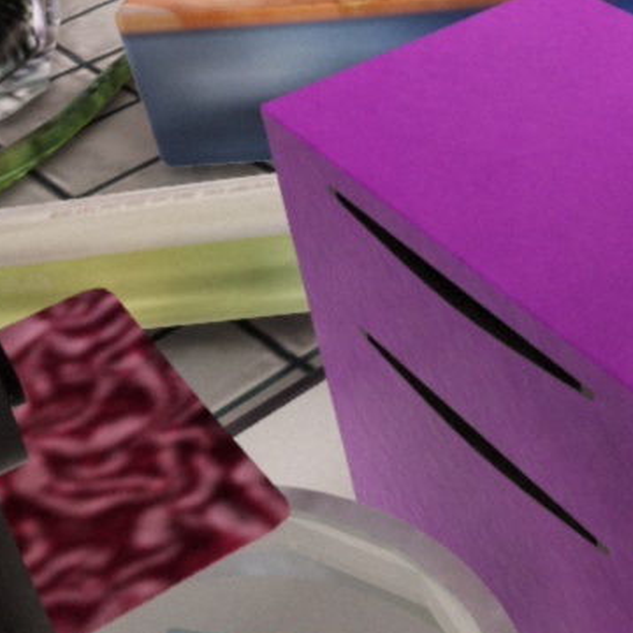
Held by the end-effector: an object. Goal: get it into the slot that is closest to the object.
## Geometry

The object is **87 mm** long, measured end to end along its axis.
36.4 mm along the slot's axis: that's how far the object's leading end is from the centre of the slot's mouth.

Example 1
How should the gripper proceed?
Move the object 3.6 mm down in the image and 1.9 mm away from the camera. Then push it straight in.
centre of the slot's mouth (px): (447, 290)
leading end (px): (192, 389)
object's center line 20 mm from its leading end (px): (36, 469)
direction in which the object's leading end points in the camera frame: [0.80, -0.43, 0.41]
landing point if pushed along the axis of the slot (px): (439, 263)
